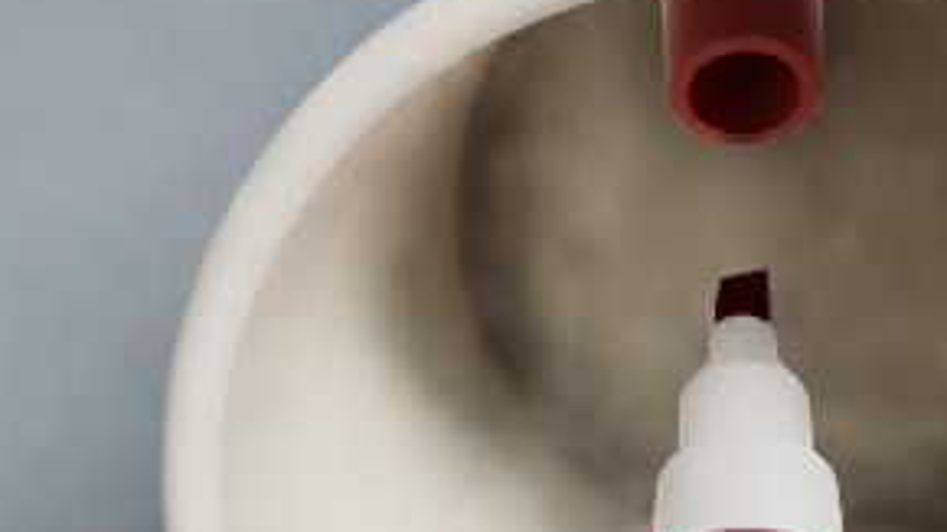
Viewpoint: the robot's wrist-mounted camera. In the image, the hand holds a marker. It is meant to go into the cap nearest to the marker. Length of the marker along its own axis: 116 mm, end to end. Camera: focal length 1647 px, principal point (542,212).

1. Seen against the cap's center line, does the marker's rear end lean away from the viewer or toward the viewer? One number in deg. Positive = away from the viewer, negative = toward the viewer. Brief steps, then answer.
If it were straight, the marker would be seen about 50° from end-on
It's seen about 48° from end-on
Its rear end leans 50 - 48 = 2° toward the viewer, so its leading end points away from the viewer
=> -2
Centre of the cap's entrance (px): (744,93)
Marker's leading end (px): (746,278)
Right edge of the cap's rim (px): (803,91)
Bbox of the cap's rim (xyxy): [687, 51, 802, 134]
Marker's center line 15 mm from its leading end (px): (750,399)
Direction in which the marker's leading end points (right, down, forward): [0.06, -0.72, 0.70]
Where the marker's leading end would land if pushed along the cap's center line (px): (740,106)
